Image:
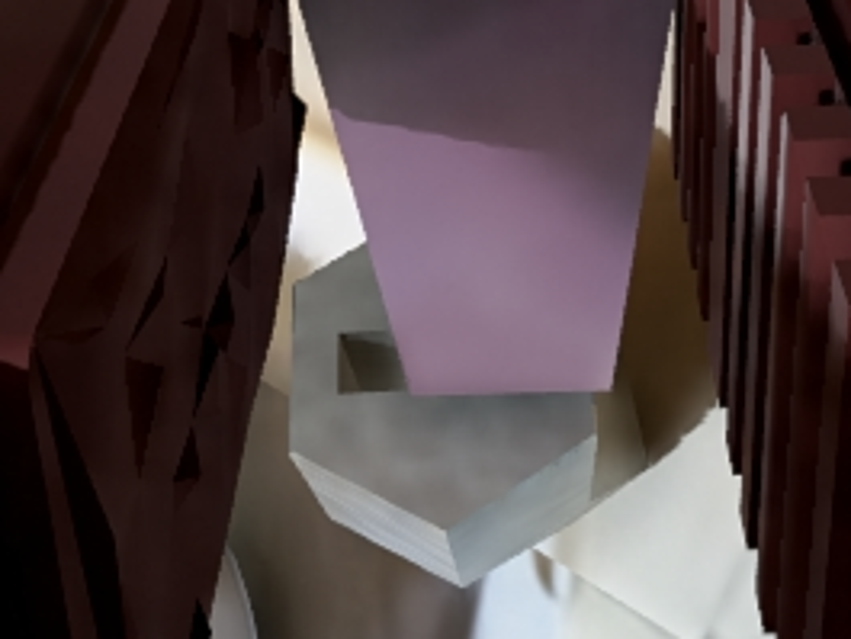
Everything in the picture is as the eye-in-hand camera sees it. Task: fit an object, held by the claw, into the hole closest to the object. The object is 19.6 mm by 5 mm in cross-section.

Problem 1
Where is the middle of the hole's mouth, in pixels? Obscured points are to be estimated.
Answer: (441, 357)

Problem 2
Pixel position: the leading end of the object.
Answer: (510, 368)

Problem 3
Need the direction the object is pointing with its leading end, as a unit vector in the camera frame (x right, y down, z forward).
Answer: [-0.02, 0.43, 0.90]

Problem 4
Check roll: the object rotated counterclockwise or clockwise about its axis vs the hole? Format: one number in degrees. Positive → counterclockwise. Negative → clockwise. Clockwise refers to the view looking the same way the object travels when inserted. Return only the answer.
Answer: -1.5

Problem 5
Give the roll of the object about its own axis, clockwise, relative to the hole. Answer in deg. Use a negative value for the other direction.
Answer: 1.5

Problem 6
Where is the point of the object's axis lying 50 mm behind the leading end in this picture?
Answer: (499, 181)

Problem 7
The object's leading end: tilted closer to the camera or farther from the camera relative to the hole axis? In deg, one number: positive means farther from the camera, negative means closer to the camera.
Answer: 0.4

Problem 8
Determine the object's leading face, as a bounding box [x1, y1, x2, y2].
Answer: [411, 340, 610, 396]

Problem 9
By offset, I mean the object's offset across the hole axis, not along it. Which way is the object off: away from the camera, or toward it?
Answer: toward

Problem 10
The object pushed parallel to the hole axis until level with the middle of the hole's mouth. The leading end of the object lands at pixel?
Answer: (511, 376)

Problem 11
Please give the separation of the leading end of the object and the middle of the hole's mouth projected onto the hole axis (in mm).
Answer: 3 mm

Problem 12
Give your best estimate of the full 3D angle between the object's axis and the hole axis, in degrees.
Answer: 0.4°
